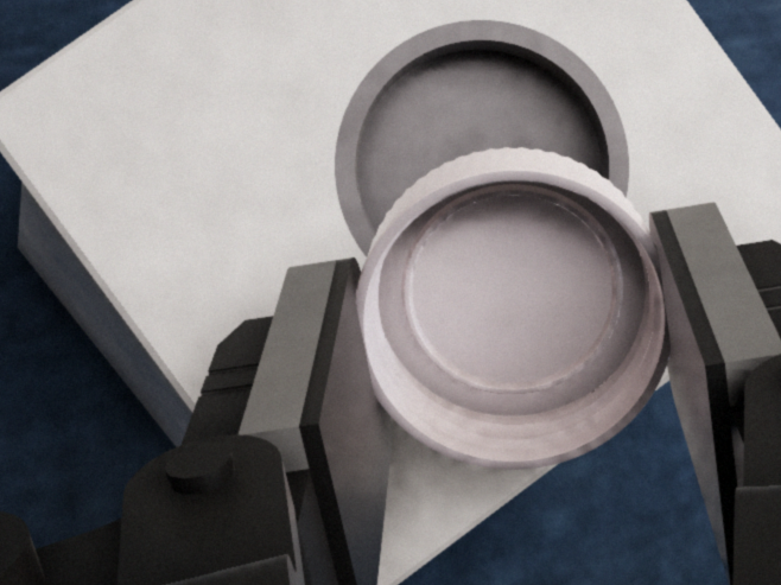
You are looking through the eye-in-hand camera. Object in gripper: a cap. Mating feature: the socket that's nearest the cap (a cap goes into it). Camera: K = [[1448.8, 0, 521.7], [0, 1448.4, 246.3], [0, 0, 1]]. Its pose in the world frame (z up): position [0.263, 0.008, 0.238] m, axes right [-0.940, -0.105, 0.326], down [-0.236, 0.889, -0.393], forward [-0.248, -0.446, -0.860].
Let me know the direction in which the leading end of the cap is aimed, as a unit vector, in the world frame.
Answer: [-0.14, -0.70, -0.70]

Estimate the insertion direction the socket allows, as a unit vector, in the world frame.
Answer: [-0.18, -0.40, -0.90]

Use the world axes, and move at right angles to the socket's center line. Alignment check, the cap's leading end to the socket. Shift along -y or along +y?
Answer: -y

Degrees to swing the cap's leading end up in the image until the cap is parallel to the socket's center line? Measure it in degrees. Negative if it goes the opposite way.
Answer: -21

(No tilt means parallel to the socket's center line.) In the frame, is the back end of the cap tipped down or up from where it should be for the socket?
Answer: down

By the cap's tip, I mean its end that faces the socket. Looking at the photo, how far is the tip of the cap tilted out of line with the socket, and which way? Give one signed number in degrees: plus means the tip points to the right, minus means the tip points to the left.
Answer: 3°

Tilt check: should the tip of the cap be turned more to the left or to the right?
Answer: left

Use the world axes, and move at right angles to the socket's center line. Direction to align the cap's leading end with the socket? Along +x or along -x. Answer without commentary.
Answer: +x

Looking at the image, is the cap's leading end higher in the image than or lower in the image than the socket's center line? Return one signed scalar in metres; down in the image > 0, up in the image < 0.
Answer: +0.016

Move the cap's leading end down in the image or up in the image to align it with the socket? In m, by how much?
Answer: 0.016 m up

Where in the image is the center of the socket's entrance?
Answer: (483, 166)

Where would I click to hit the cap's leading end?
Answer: (512, 287)

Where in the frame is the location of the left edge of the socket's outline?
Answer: (355, 165)

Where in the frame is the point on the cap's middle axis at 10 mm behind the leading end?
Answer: (514, 320)

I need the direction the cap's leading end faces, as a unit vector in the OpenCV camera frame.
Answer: [-0.03, -0.31, 0.95]

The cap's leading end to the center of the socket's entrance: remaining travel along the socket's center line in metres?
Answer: Unclear when looking along the axis: roughly 0.023 to 0.043 m. A look from the side would settle it.

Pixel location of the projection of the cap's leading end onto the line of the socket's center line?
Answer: (499, 139)

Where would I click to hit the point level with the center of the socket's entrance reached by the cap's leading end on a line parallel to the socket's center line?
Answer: (494, 290)
